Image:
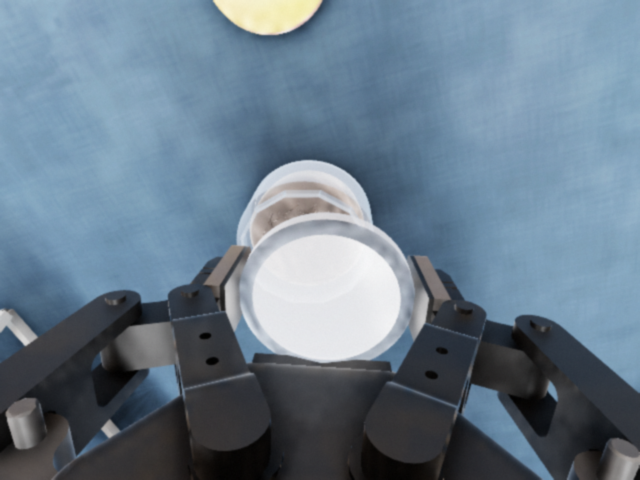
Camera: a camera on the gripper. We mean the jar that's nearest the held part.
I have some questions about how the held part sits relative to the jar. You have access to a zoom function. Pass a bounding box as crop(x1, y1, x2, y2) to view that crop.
crop(220, 100, 510, 390)
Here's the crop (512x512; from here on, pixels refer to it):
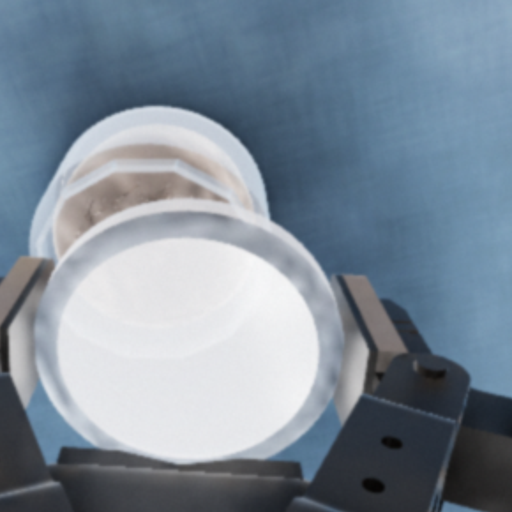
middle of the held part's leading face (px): (188, 337)
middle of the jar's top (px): (149, 269)
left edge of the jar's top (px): (34, 256)
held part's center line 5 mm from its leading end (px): (187, 351)
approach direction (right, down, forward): [0.05, -0.49, 0.87]
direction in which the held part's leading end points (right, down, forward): [0.05, -0.42, 0.91]
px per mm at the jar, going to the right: 4.2
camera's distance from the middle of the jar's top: 17.0 cm
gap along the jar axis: 26.4 mm
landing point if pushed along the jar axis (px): (192, 272)
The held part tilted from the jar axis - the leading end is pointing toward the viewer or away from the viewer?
away
